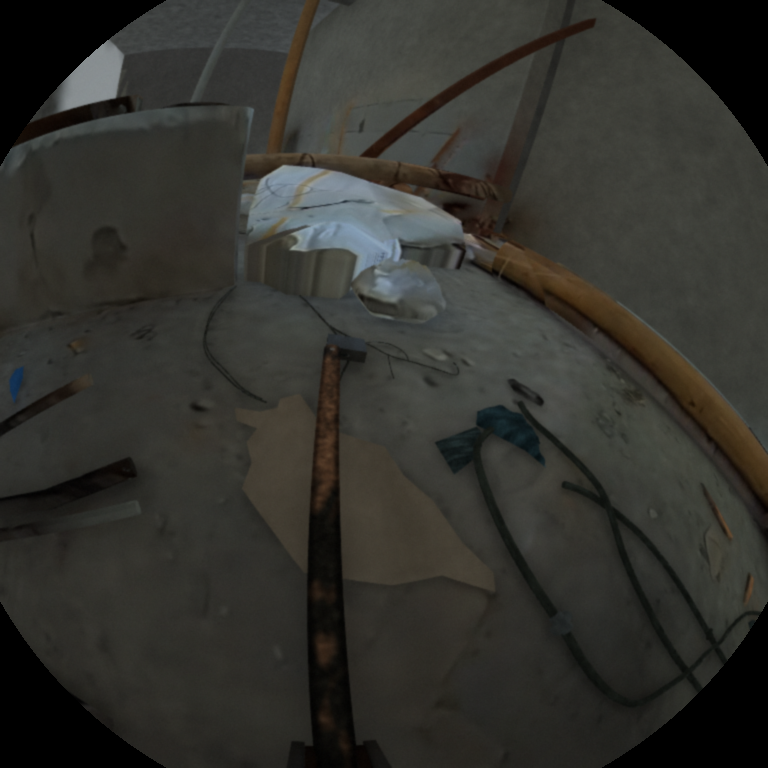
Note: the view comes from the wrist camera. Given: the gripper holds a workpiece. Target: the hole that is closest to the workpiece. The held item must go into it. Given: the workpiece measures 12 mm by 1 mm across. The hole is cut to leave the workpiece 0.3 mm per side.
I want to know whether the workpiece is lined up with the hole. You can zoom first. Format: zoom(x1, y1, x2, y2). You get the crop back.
zoom(280, 310, 380, 410)
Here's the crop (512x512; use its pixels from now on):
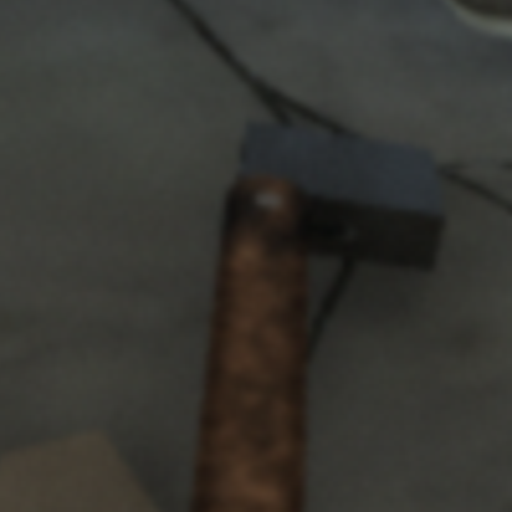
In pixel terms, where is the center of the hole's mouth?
(304, 227)
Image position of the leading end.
(270, 179)
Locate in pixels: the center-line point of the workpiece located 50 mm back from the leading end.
(255, 377)
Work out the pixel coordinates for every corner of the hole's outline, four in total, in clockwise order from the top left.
(263, 216), (347, 228), (345, 238), (262, 226)
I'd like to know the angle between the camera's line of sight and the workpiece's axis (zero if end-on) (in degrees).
28°
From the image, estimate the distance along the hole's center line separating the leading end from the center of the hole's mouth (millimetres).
2.0 mm
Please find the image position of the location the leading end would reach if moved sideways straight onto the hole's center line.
(304, 232)
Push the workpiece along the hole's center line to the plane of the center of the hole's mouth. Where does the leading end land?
(270, 174)
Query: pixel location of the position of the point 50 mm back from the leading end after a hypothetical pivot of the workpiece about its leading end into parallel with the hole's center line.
(262, 337)
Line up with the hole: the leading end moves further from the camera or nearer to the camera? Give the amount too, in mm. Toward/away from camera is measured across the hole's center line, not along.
further, 8.4 mm
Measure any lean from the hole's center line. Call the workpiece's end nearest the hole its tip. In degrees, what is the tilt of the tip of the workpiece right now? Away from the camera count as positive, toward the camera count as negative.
-6°
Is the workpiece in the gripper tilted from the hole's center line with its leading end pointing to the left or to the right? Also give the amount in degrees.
right, 1°
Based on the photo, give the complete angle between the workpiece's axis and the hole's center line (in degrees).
6°
